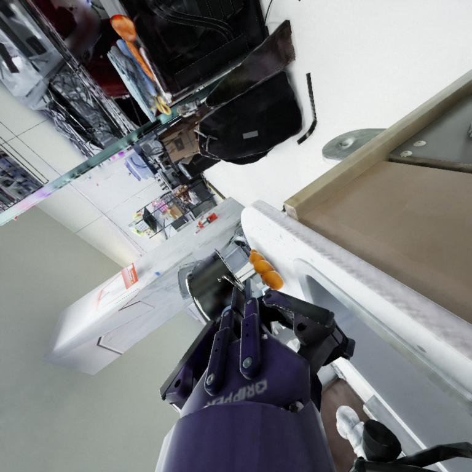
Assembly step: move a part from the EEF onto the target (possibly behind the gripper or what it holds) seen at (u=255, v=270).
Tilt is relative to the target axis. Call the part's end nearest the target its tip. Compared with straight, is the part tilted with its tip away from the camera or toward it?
It's tilted with its tip away from the camera.

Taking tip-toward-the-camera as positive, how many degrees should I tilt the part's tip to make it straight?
3 degrees
